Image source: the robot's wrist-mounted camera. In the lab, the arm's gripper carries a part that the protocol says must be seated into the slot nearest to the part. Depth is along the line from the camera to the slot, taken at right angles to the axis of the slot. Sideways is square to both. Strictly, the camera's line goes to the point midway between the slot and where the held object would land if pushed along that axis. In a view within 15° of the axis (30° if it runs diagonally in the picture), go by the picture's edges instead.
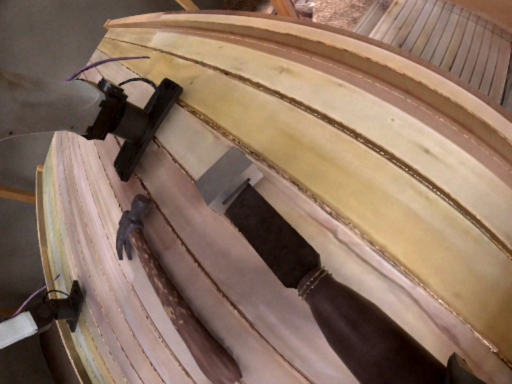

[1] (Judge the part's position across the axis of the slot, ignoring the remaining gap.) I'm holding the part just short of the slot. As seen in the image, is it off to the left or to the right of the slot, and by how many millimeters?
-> To the left, 3.4 mm
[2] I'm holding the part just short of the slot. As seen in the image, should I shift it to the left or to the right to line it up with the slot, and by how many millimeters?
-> To the right, 3.4 mm
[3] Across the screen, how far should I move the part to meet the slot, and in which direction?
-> 3.4 mm to the right
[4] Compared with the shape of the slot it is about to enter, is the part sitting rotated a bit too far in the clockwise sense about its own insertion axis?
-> No
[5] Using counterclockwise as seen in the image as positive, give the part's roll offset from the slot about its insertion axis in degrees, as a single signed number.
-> 9
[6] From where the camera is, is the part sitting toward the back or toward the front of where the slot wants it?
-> back
